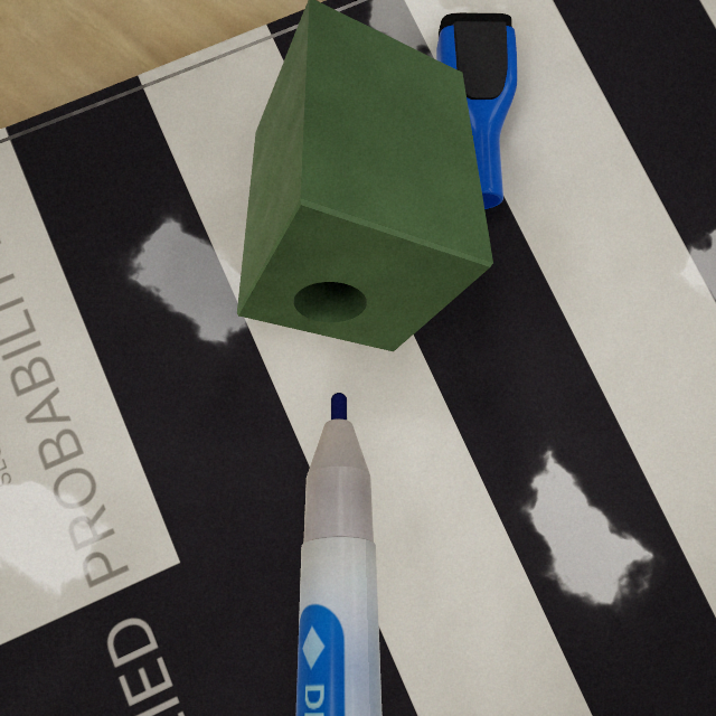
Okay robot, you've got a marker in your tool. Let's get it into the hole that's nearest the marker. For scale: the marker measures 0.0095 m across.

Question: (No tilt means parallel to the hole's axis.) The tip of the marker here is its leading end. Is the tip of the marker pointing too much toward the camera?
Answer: No
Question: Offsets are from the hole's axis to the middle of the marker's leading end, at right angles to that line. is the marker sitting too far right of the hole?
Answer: yes
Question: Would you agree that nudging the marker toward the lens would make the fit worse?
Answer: No
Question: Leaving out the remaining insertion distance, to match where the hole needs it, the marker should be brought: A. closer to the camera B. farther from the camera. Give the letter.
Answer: A
